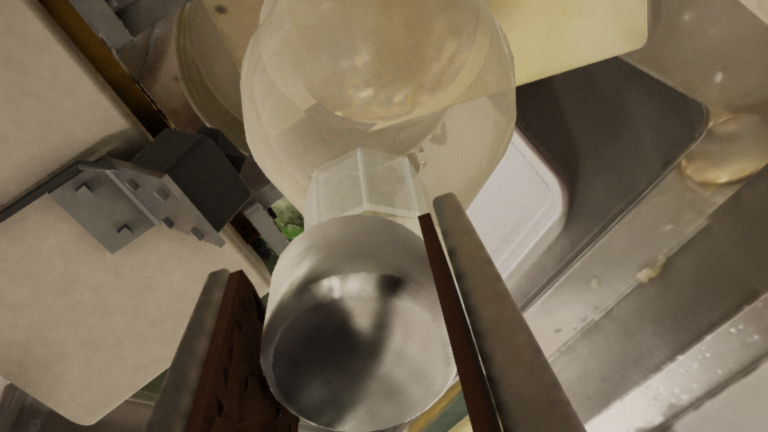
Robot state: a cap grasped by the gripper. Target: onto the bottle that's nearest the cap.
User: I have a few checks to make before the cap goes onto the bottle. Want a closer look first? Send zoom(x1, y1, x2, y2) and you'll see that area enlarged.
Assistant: zoom(190, 102, 520, 432)
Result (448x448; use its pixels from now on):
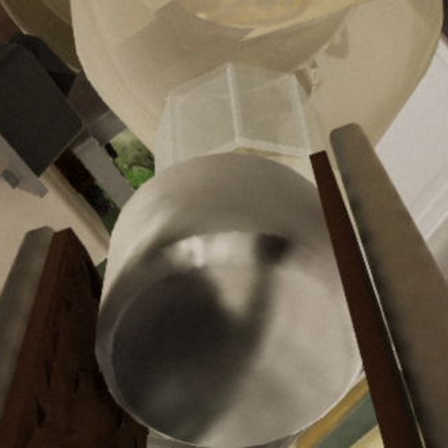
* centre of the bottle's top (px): (248, 209)
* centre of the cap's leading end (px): (227, 256)
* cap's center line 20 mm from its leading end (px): (233, 359)
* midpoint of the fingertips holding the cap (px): (226, 267)
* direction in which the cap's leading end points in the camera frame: [-0.07, -0.45, 0.89]
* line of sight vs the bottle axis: 45°
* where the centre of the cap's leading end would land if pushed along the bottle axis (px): (224, 224)
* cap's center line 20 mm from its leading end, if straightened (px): (239, 391)
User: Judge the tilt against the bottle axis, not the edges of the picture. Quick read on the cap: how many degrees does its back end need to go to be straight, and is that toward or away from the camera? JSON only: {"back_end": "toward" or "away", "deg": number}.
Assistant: {"back_end": "away", "deg": 15}
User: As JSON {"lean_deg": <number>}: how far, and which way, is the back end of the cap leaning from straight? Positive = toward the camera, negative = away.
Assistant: {"lean_deg": 15}
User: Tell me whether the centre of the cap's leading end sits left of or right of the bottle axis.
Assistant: left
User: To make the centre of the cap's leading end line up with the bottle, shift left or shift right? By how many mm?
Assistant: right, 3.4 mm
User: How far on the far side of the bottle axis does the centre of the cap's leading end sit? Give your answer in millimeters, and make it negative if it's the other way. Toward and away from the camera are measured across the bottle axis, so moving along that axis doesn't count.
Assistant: 2.5
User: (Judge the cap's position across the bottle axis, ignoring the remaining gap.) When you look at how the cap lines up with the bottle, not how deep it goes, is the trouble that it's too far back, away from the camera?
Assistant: Yes
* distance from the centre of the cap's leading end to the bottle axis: 4.2 mm
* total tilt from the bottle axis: 15°
